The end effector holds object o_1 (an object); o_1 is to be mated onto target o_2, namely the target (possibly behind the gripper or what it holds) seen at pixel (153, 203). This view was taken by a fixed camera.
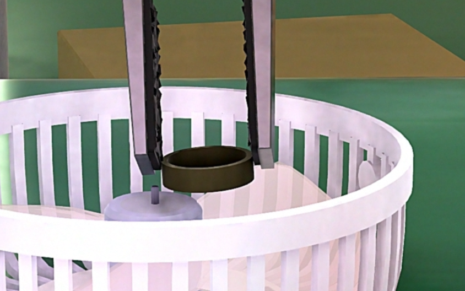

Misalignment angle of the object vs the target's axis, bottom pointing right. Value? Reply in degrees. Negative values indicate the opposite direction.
4
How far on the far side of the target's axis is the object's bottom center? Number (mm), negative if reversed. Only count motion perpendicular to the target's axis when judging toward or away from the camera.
2
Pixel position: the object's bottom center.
(208, 180)
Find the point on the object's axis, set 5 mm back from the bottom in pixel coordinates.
(207, 164)
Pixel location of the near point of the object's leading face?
(209, 192)
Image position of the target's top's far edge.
(153, 190)
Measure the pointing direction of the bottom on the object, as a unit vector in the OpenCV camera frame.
[0.06, 0.97, 0.24]
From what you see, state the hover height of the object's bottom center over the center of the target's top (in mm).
7 mm
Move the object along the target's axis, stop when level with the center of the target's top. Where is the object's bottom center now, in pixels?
(208, 201)
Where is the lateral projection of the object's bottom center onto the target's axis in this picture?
(152, 183)
